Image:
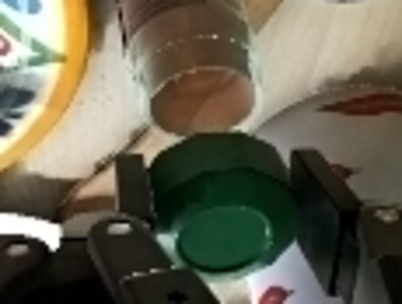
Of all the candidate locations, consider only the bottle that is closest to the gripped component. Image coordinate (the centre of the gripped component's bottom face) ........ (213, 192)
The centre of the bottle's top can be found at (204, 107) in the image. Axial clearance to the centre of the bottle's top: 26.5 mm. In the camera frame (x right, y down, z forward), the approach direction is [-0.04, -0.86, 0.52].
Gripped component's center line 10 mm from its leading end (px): (220, 219)
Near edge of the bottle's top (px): (196, 66)
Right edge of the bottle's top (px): (265, 96)
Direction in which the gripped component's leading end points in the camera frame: [-0.02, -0.68, 0.73]
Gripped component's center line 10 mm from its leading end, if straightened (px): (219, 226)
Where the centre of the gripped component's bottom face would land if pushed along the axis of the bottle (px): (199, 113)
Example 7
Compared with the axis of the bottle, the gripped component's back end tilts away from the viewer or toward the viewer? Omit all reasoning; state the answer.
Toward
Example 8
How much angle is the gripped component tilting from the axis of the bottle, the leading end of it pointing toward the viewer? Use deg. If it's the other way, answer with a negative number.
-16
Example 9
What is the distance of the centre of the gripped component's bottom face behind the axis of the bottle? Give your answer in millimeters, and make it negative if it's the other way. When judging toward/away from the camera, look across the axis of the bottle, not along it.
2.3
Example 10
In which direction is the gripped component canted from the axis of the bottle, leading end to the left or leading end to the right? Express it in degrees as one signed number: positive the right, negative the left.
-3
